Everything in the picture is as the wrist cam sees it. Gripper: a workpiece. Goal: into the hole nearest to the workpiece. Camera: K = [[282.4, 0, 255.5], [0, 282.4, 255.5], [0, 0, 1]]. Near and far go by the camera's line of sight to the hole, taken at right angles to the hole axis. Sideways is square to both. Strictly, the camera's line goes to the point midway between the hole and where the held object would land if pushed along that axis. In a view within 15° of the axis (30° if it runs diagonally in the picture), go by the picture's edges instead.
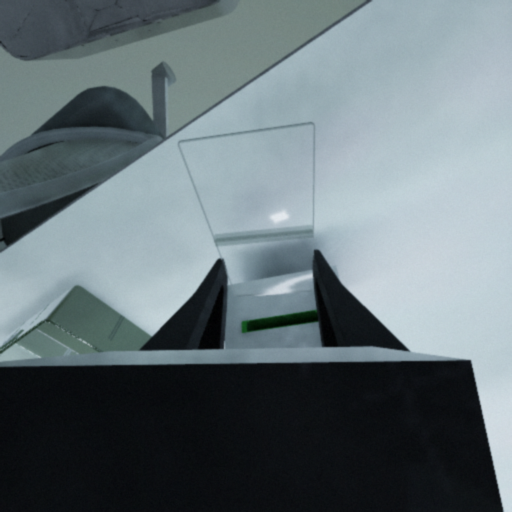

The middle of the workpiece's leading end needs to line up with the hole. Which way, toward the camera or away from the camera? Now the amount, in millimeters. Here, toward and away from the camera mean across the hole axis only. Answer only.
Toward, 10.7 mm
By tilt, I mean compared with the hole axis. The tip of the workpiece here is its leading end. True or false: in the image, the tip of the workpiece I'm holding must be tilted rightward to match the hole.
True
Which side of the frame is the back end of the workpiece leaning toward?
Right
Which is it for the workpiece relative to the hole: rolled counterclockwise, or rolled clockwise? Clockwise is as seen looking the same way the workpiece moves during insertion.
Clockwise
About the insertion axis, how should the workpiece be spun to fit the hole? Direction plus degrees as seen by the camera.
CCW 3°
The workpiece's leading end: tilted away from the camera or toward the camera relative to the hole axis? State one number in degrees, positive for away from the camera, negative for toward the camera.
-6
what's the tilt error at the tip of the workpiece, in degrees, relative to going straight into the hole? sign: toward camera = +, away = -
+6°
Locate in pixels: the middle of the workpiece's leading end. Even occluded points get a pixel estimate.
(273, 293)
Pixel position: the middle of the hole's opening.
(285, 320)
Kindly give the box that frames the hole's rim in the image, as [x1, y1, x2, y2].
[246, 309, 326, 331]
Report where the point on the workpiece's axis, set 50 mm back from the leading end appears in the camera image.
(264, 241)
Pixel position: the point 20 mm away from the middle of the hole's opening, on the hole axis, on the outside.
(279, 311)
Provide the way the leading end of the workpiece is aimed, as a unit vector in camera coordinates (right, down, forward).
[0.15, 0.64, 0.76]
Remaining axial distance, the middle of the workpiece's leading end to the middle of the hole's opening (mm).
25.0 mm
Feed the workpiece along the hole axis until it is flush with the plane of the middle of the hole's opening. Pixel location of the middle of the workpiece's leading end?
(280, 306)
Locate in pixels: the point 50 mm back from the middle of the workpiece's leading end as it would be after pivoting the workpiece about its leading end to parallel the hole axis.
(253, 256)
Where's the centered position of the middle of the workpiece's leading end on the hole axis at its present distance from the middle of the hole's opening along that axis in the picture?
(278, 308)
